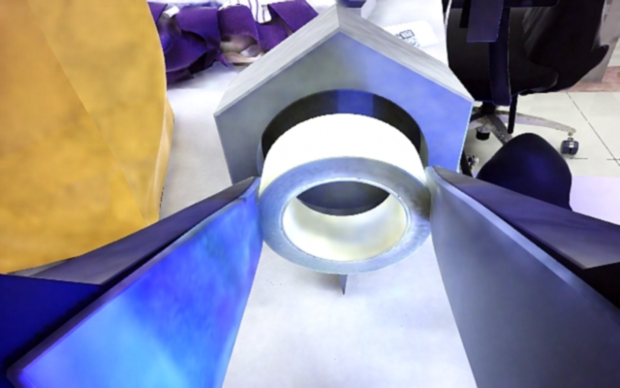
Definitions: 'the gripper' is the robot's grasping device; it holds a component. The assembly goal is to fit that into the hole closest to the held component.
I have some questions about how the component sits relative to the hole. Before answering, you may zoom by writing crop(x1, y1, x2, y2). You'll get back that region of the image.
crop(130, 0, 450, 320)
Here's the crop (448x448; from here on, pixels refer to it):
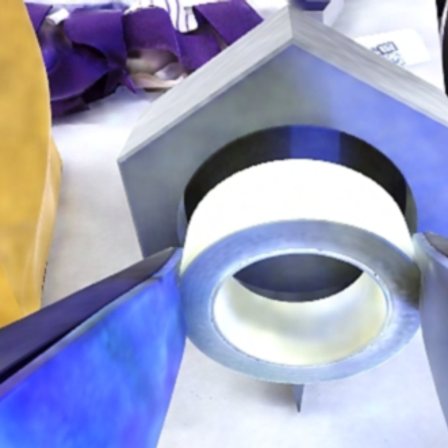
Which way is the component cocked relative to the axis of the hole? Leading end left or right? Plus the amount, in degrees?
1° right
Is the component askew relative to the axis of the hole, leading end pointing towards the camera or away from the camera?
Towards
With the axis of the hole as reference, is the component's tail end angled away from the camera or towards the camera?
Away
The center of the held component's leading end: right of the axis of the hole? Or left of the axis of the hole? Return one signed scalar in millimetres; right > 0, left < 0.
0
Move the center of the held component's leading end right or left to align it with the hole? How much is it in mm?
0 mm
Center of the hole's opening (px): (296, 237)
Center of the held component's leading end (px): (296, 252)
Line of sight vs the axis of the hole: 35°
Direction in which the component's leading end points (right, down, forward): [0.03, -0.70, 0.72]
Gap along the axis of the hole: 4 mm
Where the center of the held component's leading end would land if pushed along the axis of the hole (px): (295, 240)
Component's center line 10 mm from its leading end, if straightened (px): (298, 283)
